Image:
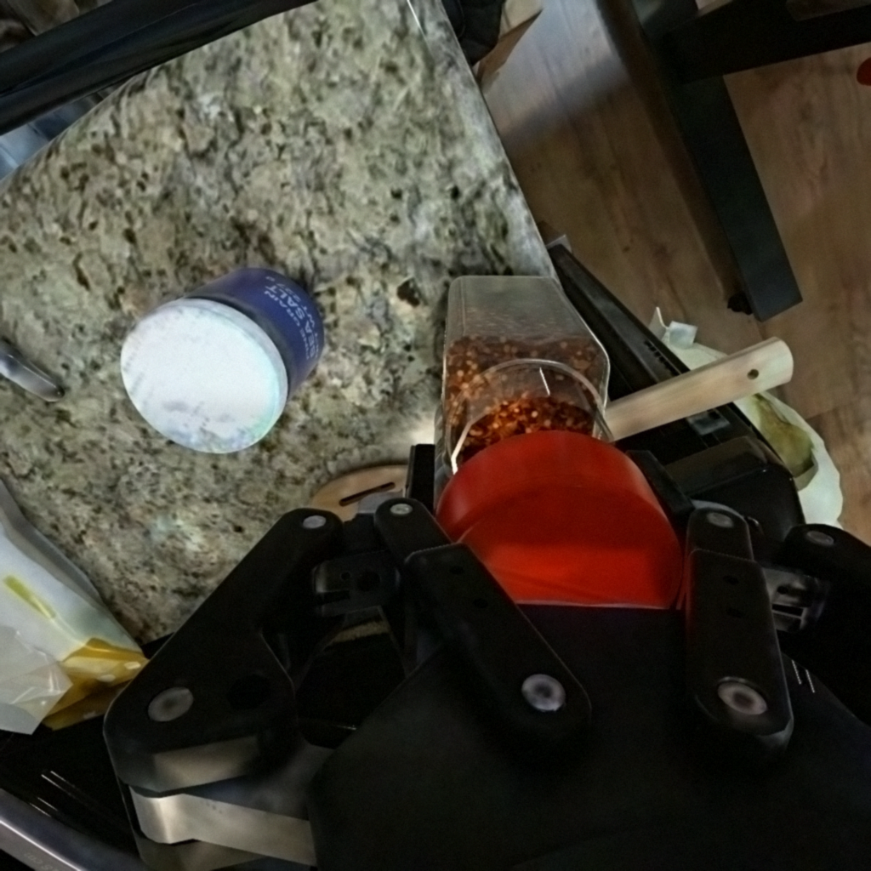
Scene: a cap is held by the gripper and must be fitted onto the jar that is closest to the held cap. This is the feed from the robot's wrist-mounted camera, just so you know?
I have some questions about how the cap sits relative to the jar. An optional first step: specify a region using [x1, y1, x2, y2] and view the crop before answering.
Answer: [350, 320, 730, 700]
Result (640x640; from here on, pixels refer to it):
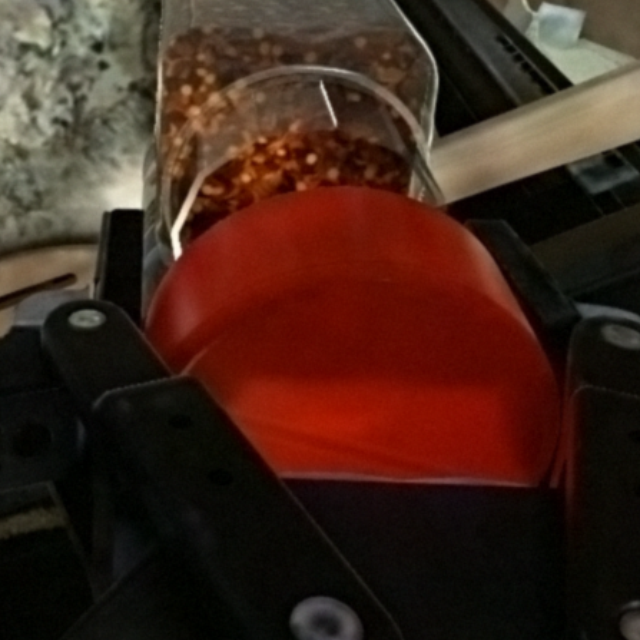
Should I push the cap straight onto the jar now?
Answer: Yes. It's lined up and straight, so guide it straight on.
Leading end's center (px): (324,346)
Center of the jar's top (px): (308,247)
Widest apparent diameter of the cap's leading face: 370 px
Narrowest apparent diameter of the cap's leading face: 291 px
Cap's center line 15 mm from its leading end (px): (339,413)
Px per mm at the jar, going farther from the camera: 4.6
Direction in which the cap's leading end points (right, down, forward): [0.03, -0.47, 0.88]
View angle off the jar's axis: 33°
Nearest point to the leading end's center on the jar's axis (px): (331,344)
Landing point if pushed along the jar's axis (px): (302,249)
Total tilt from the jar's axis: 0°
